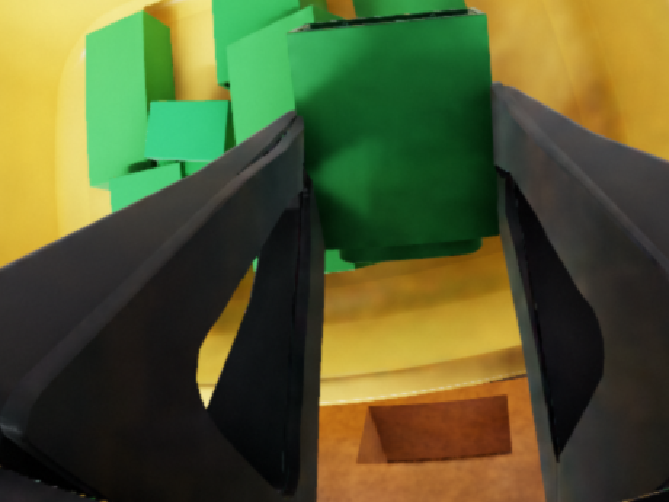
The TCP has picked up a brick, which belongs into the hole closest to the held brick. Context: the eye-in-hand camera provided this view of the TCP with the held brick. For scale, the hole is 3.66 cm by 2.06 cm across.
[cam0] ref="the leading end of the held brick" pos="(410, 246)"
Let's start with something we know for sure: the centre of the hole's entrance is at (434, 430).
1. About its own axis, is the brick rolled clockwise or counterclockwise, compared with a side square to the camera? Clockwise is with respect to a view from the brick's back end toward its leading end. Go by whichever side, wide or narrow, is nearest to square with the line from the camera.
clockwise
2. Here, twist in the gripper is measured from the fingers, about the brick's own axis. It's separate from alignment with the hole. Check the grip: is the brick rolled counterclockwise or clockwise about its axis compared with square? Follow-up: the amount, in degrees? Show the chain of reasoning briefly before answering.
Across its leading end, its midline runs from (340, 251) to (481, 239)
Square in the fingers, that would run from (340, 251) to (481, 239)
So it's rolled about 0°
Answer: 0°
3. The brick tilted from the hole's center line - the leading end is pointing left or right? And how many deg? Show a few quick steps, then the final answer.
Leading end at (410, 246)
30 mm back along its center line: (394, 93)
If it were straight, that would be at (379, 96)
The difference has a component of 15.5 px right
At about 5.79 px/mm, that's 15.5 / 5.79 = 2.7 mm
Its back end leans asin(2.7 / 30) = 5° that way, so its leading end points left
Answer: left, 5°
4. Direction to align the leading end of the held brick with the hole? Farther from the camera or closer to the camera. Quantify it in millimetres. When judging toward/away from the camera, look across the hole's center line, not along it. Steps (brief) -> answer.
Leading end at (410, 246), hole at (434, 430)
Gap along the axis ≈ 57.2 mm
Pushed straight in, it lands at (452, 435)
Its miss has a component of 9.2 px closer to the camera
Scale that way ≈ 2.88 px/mm
Offset = 9.2 / 2.88 = 3.2 mm
Answer: farther, 3.2 mm
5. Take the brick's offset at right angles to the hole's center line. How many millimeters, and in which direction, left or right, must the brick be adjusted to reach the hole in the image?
4.0 mm, left
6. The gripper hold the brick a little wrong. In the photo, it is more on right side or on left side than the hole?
Right side
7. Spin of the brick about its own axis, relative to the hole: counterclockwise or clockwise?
counterclockwise
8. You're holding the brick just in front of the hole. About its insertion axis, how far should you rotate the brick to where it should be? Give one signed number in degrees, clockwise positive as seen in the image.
+5°
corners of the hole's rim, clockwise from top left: (367, 406), (506, 394), (512, 453), (355, 463)
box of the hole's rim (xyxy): [355, 394, 512, 463]
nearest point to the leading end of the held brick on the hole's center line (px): (388, 243)
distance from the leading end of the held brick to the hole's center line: 5.1 mm
